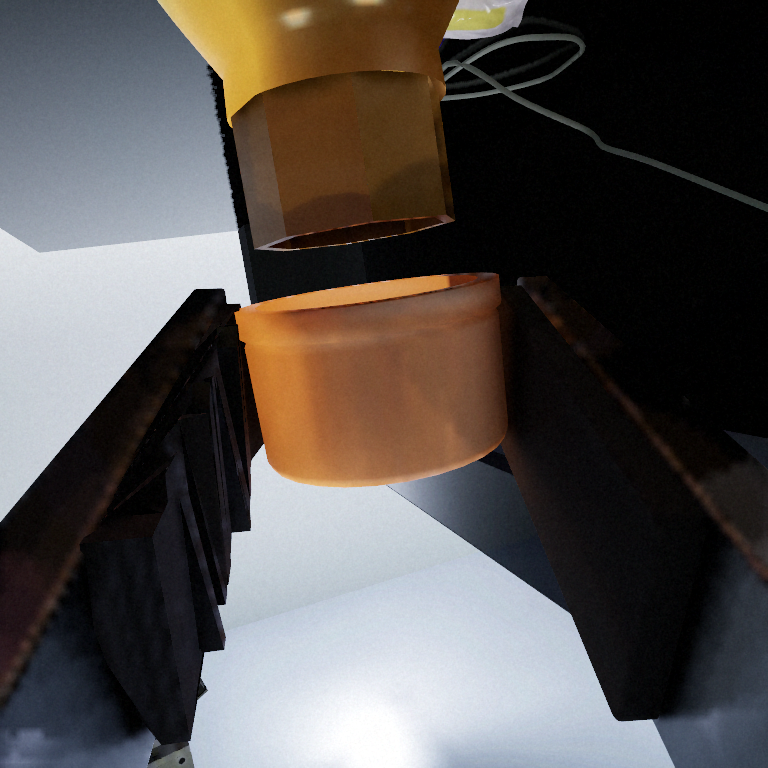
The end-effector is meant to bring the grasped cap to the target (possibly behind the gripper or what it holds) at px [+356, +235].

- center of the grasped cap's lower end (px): (366, 291)
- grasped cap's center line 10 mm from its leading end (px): (377, 373)
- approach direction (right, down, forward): [-0.15, -0.98, -0.15]
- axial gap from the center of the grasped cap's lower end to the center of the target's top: 7 mm
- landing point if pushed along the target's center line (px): (357, 231)
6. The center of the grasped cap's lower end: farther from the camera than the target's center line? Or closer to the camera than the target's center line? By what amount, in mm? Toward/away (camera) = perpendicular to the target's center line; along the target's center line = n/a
6 mm closer
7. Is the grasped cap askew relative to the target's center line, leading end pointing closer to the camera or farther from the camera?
closer
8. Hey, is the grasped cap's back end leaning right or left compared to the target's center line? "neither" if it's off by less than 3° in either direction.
neither
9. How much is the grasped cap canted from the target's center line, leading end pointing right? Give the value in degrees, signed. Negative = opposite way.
0
